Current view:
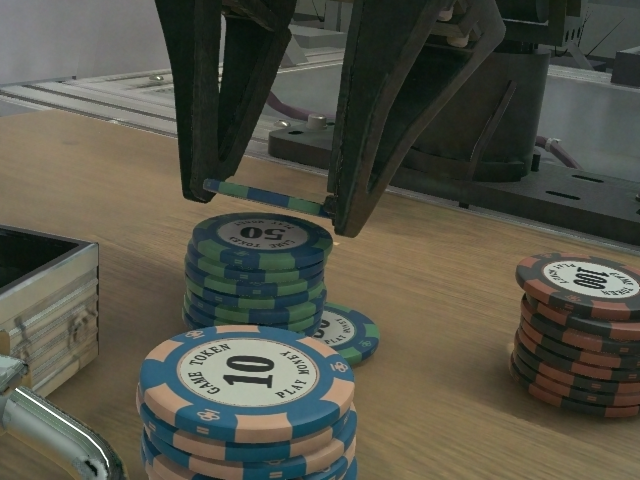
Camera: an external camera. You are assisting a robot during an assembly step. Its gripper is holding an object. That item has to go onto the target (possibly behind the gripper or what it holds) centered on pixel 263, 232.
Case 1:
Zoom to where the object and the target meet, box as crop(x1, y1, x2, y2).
crop(100, 110, 360, 370)
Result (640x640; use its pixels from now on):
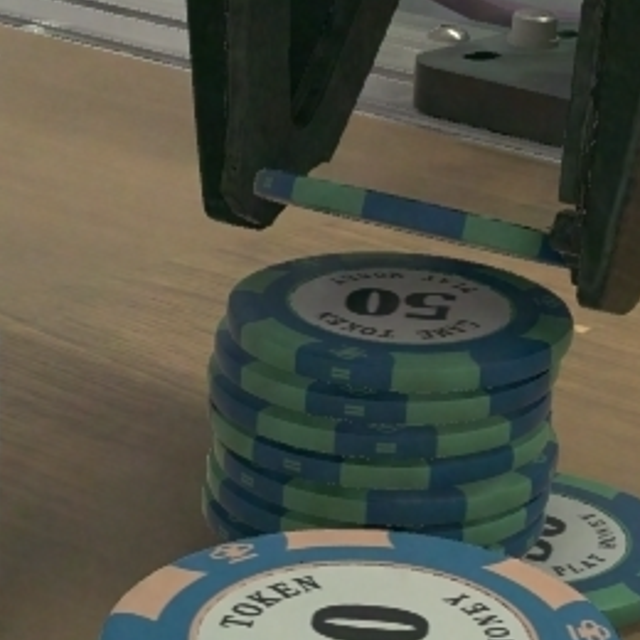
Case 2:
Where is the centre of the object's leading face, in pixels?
(421, 234)
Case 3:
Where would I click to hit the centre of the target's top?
(402, 302)
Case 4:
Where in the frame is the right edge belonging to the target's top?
(575, 314)
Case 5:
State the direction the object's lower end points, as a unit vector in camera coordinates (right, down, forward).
[-0.23, 0.97, 0.01]
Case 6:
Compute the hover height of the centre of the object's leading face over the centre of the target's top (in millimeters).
7.2
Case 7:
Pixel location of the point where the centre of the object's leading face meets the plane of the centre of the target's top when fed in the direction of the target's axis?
(417, 293)
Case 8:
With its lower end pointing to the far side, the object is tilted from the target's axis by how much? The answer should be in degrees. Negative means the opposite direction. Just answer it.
-18.0
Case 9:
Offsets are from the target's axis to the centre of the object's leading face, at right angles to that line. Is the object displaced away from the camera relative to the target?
Yes
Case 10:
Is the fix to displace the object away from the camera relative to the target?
No
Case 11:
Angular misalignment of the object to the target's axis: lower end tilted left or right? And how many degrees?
8.9° left
